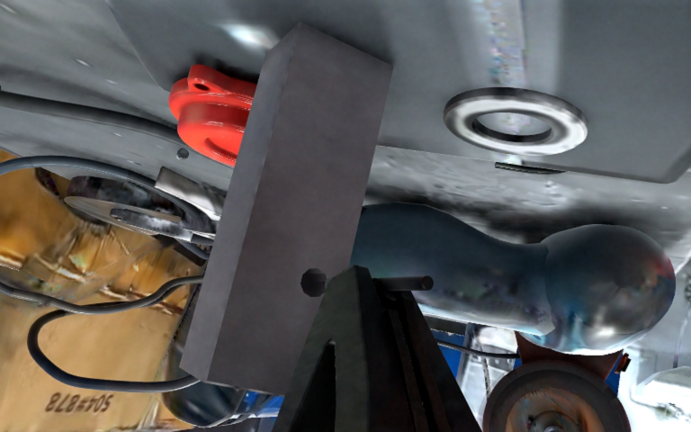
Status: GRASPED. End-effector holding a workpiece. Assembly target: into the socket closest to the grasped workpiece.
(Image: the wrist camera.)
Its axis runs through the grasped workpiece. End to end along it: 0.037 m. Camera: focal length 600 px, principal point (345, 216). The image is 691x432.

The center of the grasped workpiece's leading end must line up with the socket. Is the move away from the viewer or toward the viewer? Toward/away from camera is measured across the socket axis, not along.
away
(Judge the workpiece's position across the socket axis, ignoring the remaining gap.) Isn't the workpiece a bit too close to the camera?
Yes
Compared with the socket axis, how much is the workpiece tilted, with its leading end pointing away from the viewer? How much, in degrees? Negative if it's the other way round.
-0.2
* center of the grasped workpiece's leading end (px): (332, 285)
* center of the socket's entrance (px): (314, 282)
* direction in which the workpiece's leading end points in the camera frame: [-0.46, 0.11, 0.88]
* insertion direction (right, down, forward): [-0.46, 0.09, 0.89]
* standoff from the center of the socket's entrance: 1.85 cm
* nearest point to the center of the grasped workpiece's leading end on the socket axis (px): (347, 283)
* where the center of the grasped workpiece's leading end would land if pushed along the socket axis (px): (300, 284)
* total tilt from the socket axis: 1.2°
